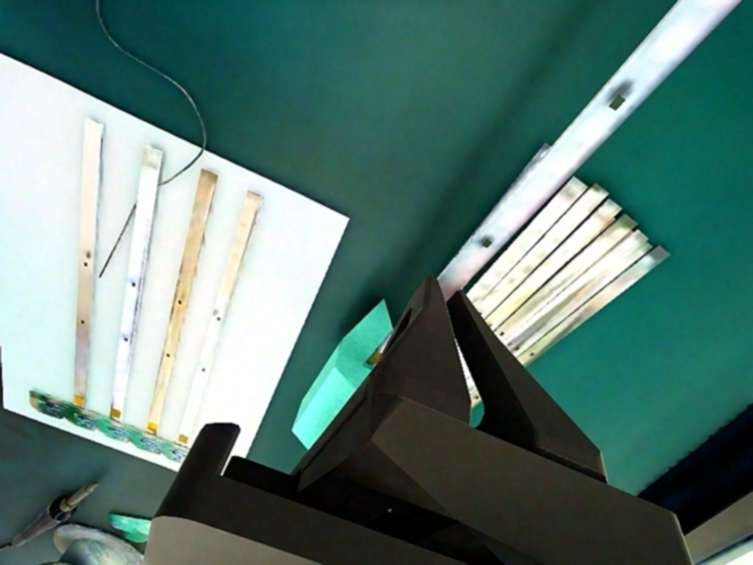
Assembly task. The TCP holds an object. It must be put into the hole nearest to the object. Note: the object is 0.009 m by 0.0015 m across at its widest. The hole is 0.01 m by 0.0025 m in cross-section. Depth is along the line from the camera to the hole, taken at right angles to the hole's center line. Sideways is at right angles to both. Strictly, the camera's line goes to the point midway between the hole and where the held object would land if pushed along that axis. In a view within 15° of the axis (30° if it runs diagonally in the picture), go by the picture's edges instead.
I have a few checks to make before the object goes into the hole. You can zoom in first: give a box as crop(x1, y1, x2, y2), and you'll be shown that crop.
crop(330, 310, 430, 410)
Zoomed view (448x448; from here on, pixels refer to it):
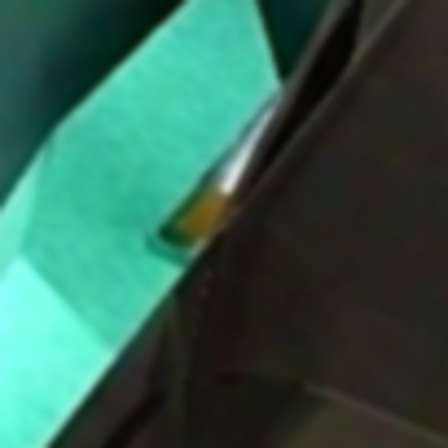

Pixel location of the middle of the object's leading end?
(195, 247)

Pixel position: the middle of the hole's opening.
(186, 262)

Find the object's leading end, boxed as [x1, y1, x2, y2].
[156, 226, 234, 268]

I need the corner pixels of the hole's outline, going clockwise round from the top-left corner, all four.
(147, 234), (227, 274), (225, 290), (143, 250)

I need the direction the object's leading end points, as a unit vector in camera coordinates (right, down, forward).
[-0.39, 0.56, 0.73]

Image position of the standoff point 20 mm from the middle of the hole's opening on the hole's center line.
(278, 138)

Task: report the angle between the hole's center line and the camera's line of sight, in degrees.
51°

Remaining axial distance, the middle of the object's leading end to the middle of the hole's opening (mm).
2.2 mm

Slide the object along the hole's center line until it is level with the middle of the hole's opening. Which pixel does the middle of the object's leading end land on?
(185, 260)

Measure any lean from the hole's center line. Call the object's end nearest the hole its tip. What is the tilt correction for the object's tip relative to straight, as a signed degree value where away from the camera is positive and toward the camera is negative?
-18°

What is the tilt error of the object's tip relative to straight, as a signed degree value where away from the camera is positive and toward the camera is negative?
+18°
